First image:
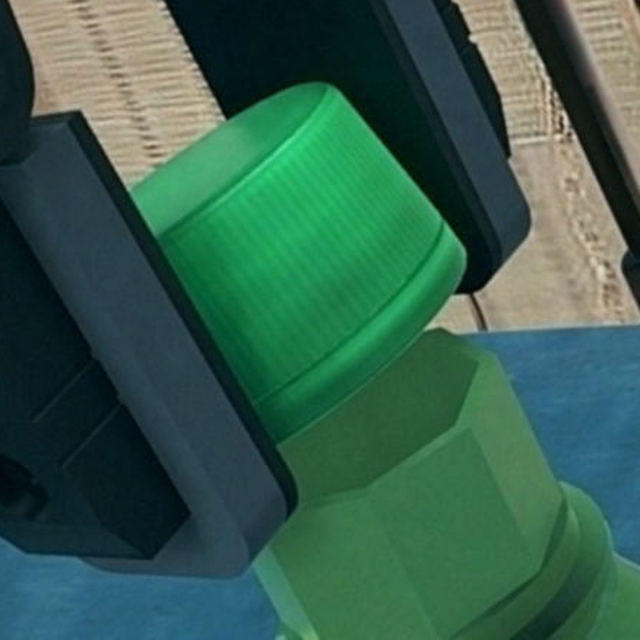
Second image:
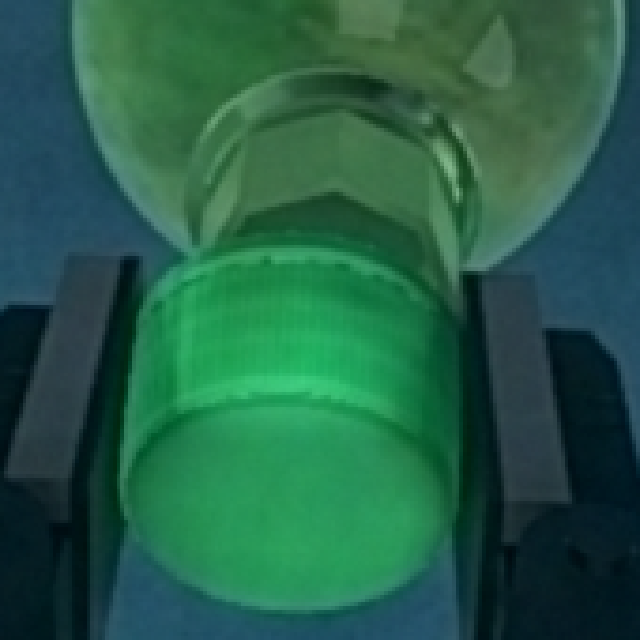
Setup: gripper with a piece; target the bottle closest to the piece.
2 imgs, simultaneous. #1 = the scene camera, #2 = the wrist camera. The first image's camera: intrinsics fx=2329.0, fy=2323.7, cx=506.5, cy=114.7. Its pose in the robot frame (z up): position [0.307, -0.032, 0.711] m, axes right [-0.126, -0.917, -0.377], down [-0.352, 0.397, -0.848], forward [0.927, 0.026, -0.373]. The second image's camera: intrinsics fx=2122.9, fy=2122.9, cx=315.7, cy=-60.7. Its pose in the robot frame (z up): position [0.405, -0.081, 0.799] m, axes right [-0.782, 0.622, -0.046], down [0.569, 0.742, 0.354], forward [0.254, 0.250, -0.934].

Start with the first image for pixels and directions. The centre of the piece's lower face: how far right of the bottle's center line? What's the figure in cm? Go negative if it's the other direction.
-0.07
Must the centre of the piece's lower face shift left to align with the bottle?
no
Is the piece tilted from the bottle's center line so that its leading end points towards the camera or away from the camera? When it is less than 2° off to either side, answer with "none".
towards
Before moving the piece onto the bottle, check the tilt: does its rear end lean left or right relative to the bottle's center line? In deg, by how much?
9.6° left
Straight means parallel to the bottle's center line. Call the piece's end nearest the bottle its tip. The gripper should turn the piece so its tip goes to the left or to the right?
So the tip goes to the left.
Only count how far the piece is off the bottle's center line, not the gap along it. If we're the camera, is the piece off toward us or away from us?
away from us
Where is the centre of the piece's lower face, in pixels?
(313, 361)
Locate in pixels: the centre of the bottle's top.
(352, 419)
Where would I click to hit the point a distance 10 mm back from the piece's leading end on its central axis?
(241, 265)
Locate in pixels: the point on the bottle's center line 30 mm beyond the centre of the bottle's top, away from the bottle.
(192, 102)
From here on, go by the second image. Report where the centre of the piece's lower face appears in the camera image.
(298, 352)
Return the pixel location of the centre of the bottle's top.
(325, 296)
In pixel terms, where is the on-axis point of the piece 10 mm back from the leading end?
(292, 435)
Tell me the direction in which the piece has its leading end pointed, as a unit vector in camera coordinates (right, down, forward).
[0.04, -0.57, 0.82]
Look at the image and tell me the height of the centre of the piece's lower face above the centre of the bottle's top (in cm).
0.42
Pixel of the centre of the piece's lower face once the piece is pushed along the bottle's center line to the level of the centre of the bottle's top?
(300, 328)
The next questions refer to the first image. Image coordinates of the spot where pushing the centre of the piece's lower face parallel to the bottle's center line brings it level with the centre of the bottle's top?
(334, 403)
